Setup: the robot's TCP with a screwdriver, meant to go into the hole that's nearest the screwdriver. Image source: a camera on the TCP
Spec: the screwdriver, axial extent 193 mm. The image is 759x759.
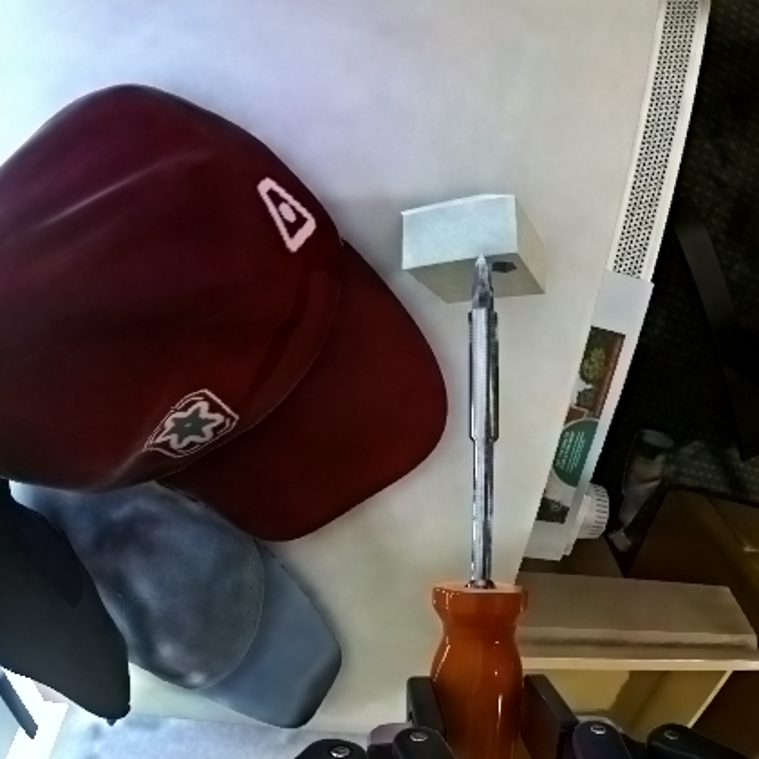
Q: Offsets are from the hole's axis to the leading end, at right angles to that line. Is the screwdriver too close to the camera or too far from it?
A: Too close
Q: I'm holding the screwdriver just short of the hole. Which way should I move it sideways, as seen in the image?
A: Right.
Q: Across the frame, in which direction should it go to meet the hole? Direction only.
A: right
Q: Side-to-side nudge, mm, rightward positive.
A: 6.7 mm
